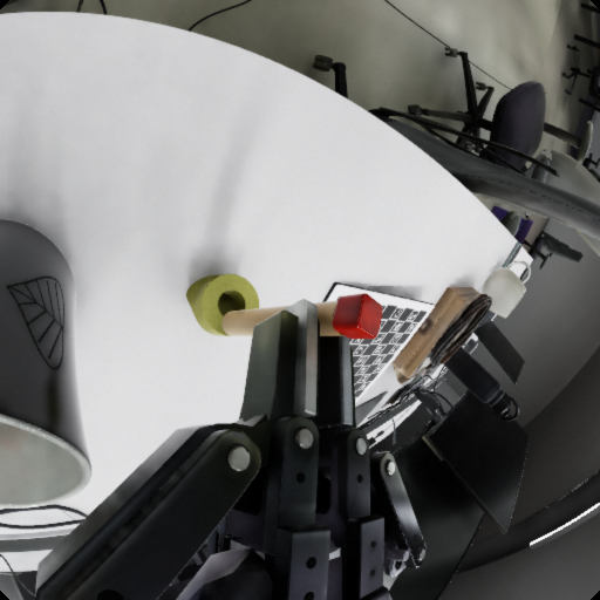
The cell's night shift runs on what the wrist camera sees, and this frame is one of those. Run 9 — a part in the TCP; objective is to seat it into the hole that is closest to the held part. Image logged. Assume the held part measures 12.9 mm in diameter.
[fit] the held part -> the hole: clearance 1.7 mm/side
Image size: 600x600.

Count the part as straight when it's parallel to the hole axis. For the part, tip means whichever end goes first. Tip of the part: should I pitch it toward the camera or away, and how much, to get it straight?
Away, 5°

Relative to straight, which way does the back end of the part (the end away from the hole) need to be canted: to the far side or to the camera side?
Camera side

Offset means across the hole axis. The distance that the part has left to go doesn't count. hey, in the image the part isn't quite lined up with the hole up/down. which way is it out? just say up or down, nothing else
down

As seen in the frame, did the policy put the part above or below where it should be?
Below

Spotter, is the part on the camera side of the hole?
Yes

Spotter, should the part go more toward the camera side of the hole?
No

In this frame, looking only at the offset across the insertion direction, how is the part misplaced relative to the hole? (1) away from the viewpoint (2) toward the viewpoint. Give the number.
2
